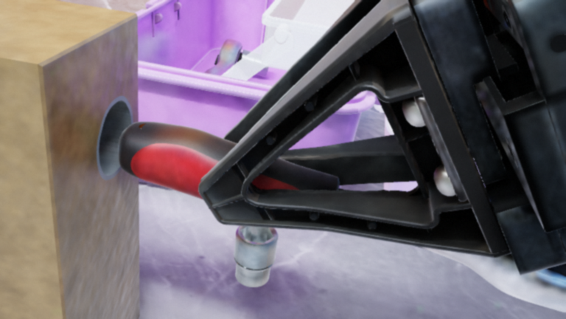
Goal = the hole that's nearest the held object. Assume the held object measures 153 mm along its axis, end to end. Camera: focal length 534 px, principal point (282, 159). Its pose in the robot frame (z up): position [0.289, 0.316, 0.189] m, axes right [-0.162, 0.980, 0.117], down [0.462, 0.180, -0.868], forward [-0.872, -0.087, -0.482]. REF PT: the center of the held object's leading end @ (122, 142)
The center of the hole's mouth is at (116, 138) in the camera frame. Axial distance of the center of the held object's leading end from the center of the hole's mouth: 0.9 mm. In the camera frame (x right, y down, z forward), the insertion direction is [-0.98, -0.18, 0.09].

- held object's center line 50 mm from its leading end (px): (276, 187)
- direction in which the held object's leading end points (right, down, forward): [-0.96, -0.28, 0.04]
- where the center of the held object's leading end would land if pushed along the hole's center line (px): (119, 141)
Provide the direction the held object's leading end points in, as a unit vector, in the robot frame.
[-0.01, -0.99, 0.11]
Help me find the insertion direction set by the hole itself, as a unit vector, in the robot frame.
[0.00, -1.00, 0.00]
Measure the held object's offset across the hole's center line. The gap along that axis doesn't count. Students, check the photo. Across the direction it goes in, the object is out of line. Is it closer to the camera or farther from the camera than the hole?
Farther
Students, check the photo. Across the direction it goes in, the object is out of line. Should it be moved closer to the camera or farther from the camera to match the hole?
Closer
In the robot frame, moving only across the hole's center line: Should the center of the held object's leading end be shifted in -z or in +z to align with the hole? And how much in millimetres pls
+z, 2.3 mm
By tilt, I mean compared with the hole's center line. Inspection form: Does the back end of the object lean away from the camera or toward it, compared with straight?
The back end leans 2.8° away from the camera.
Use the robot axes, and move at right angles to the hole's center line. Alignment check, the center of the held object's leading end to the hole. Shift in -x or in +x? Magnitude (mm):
+x, 2.3 mm
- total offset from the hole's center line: 3.3 mm
